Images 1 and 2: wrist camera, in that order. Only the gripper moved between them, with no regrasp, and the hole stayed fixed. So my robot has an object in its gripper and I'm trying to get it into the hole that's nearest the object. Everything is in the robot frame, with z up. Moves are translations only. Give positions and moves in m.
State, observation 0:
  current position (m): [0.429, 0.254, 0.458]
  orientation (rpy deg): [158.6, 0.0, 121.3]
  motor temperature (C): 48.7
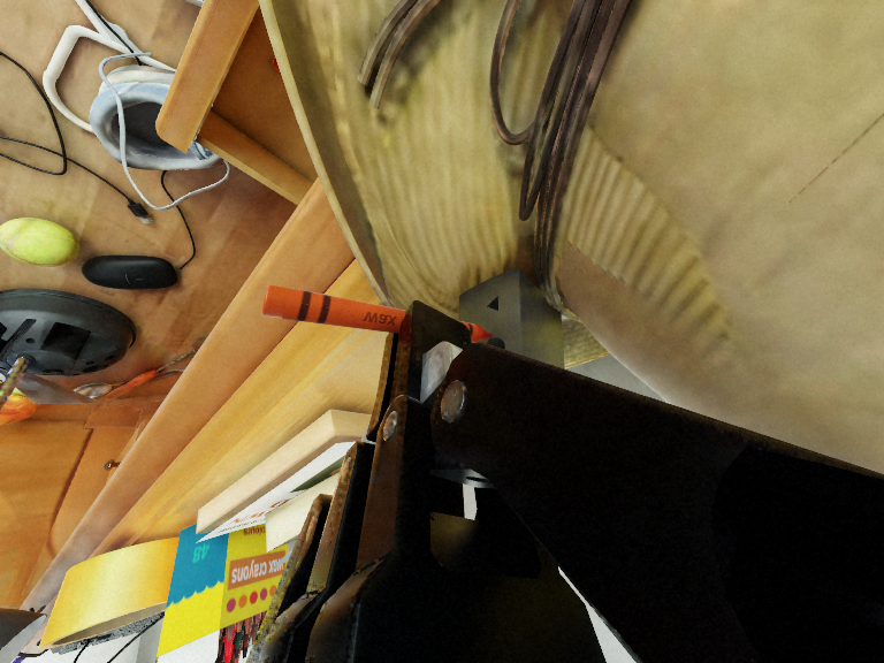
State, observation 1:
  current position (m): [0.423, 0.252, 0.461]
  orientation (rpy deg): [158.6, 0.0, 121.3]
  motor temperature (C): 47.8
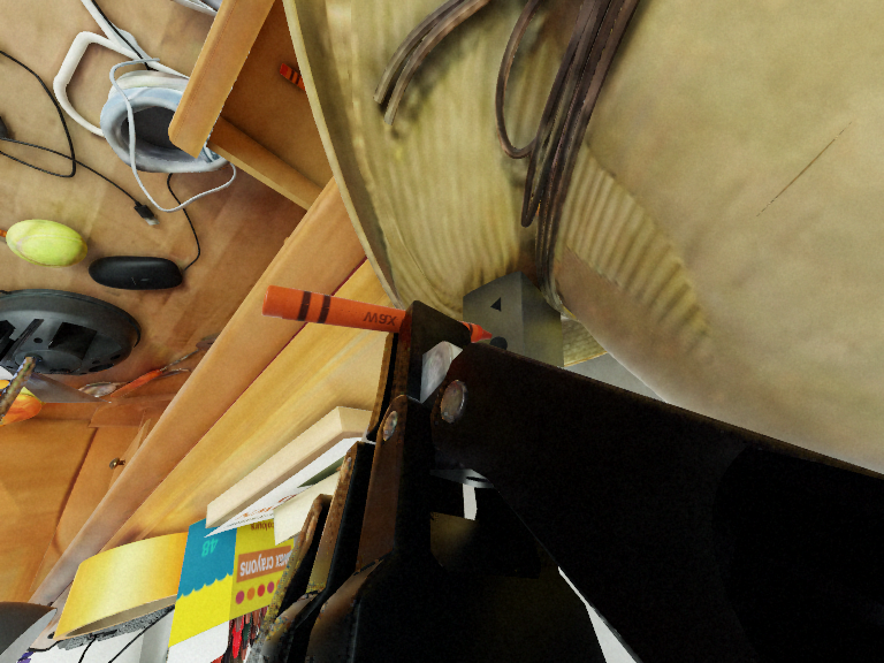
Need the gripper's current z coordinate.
0.461 m

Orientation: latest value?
[158.6, 0.0, 121.3]

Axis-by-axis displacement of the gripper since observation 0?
[-0.006, -0.002, 0.003]

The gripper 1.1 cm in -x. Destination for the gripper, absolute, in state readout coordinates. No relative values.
[0.412, 0.252, 0.461]
